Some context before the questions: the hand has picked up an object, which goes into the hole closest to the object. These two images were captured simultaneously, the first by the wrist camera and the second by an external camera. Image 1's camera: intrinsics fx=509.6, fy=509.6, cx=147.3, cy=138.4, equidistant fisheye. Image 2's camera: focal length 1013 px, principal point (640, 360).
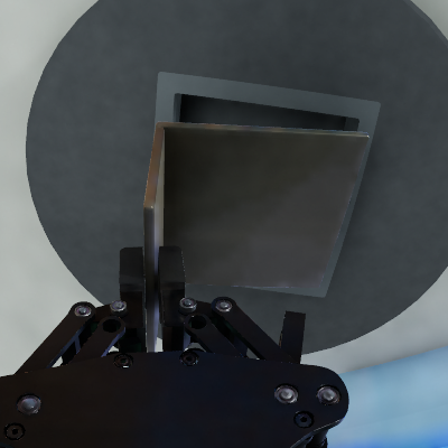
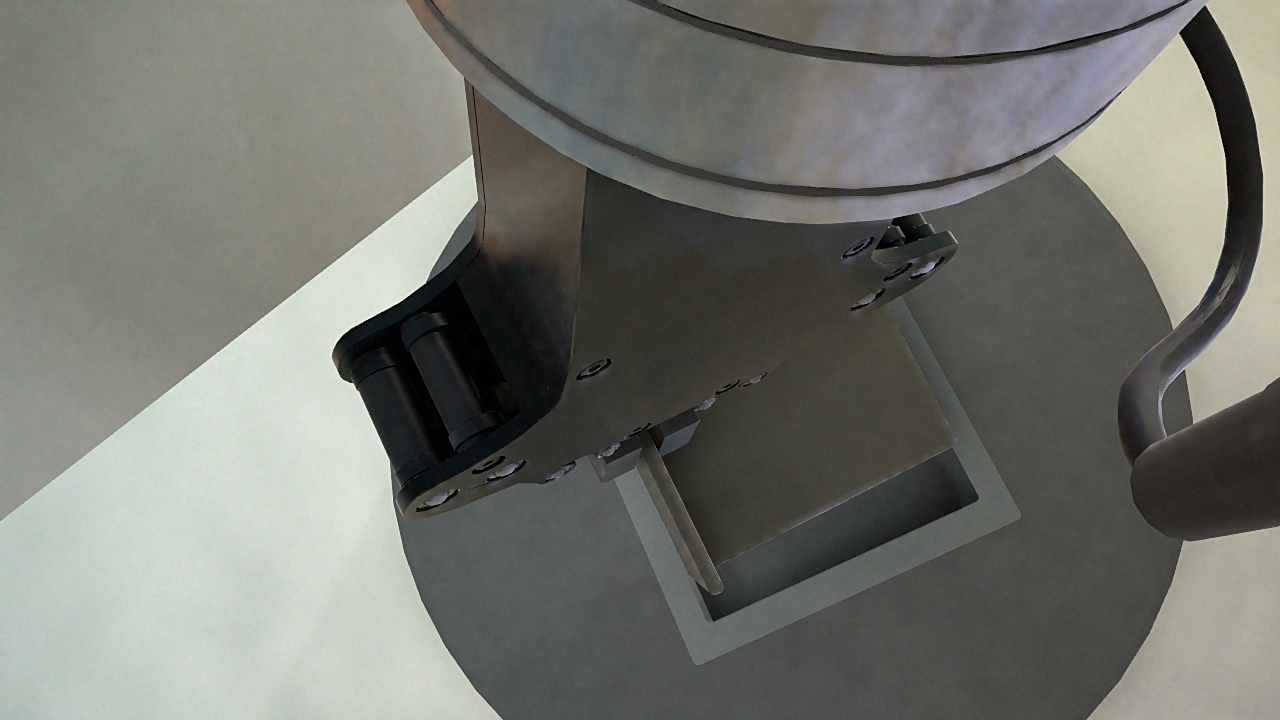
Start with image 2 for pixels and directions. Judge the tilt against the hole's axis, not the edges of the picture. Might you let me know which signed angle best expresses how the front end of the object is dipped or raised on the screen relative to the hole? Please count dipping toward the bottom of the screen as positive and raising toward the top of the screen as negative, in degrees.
-7°
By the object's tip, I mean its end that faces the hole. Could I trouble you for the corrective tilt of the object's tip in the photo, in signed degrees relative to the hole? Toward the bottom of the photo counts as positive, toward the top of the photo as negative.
+7°
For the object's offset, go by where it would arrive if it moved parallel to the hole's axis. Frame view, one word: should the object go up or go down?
down
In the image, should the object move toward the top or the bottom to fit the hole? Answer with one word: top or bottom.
bottom
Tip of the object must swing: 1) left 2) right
2
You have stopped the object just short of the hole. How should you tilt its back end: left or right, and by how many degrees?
Left, 11°
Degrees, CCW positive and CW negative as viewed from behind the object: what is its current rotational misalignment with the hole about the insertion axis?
2°
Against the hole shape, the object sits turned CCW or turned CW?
CCW
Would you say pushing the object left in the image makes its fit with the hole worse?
Yes
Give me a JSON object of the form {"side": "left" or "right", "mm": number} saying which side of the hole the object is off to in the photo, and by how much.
{"side": "left", "mm": 5}
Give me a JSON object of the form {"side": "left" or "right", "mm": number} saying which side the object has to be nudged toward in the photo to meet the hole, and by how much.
{"side": "right", "mm": 5}
